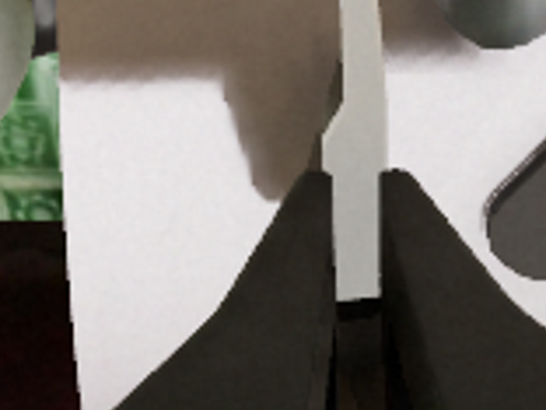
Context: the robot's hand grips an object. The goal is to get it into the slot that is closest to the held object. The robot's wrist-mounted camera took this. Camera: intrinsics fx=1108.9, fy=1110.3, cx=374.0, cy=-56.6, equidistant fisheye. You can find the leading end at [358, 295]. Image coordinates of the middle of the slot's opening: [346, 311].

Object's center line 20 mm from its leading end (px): [352, 150]
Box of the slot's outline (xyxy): [312, 294, 380, 326]
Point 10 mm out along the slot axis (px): [324, 243]
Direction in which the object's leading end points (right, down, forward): [0.02, 0.89, 0.45]
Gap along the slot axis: 3 mm
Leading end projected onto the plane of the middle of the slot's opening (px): [363, 312]
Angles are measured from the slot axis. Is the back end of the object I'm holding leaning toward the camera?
Yes.
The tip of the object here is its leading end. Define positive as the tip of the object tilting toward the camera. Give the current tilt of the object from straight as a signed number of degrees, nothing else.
-5
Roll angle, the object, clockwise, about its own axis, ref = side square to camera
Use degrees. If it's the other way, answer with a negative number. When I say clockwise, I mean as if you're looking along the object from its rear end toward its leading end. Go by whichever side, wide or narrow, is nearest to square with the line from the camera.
-6
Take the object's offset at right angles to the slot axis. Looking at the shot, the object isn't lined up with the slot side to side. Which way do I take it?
Left
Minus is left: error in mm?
2 mm
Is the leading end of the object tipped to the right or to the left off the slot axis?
Left
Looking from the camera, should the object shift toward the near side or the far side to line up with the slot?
Far side
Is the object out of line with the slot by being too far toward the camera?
Yes
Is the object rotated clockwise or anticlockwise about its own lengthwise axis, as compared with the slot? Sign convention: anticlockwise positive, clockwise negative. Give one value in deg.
+6
